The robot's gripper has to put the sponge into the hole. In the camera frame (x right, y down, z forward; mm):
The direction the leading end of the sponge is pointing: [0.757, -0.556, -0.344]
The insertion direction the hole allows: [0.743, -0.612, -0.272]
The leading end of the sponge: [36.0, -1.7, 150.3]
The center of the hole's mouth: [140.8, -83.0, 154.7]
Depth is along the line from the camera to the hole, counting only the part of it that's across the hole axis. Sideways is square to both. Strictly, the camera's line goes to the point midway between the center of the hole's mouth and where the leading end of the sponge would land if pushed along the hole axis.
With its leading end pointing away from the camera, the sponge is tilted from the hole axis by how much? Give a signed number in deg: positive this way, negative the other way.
-4

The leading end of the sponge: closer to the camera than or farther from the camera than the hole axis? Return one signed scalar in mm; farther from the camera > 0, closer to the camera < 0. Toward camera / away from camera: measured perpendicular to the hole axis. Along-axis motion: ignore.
-40.4

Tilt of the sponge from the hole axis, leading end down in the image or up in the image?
Down
